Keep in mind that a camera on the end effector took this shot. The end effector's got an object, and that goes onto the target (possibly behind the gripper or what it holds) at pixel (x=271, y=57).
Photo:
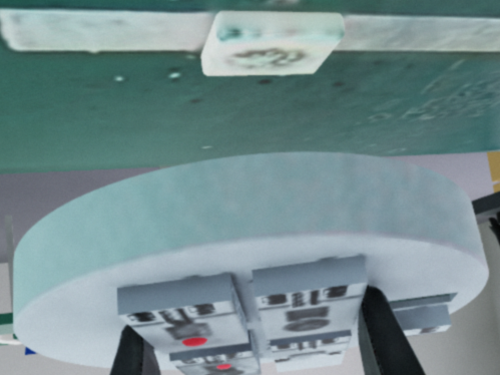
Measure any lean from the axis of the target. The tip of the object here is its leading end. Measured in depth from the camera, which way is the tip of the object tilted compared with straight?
Away from the camera

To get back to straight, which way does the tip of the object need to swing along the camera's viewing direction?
Toward the camera

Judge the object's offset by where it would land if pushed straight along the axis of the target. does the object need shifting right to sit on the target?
yes

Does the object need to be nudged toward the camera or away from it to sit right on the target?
Toward it

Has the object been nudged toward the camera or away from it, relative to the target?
Away from it
